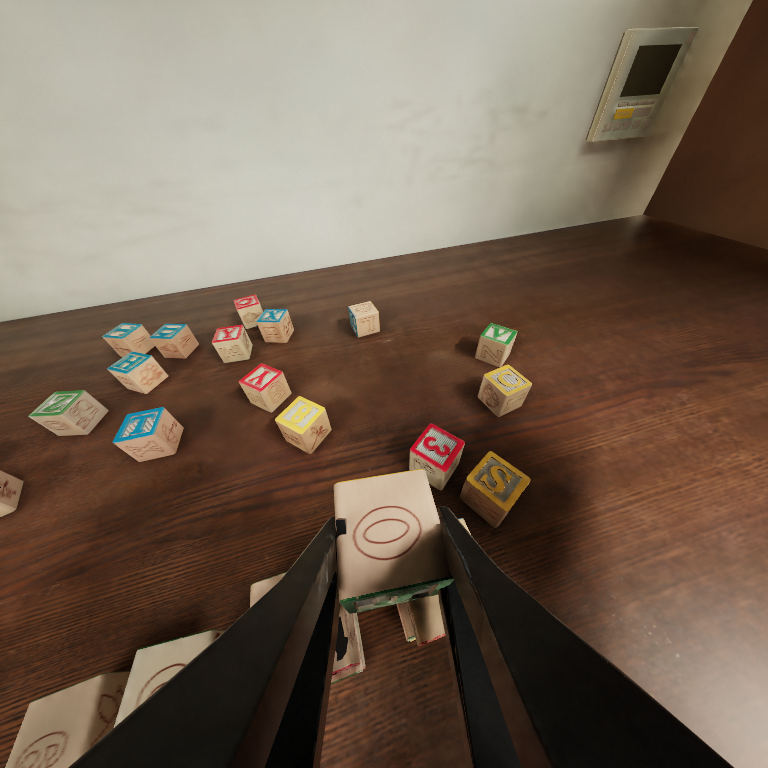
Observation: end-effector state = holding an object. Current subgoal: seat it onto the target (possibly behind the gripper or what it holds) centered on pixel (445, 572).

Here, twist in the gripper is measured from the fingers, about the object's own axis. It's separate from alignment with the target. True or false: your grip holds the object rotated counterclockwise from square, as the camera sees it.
True
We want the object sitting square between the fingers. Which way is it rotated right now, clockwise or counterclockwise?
Right now it's rotated counterclockwise, by 8°.
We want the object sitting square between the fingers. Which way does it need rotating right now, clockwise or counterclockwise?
It needs rotating clockwise, by 8°.
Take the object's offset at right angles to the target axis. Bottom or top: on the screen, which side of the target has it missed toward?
top
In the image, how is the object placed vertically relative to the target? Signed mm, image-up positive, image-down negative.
+5.8 mm
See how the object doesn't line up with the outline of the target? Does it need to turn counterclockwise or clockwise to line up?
counterclockwise
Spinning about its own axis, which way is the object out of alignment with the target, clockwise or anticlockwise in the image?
It's out clockwise.
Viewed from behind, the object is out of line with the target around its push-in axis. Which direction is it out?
Clockwise
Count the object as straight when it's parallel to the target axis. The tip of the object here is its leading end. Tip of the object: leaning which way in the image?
Left
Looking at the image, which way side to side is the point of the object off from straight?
Left
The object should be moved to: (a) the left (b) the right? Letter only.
b
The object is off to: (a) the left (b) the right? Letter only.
a
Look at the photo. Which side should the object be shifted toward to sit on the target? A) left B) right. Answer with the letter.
B
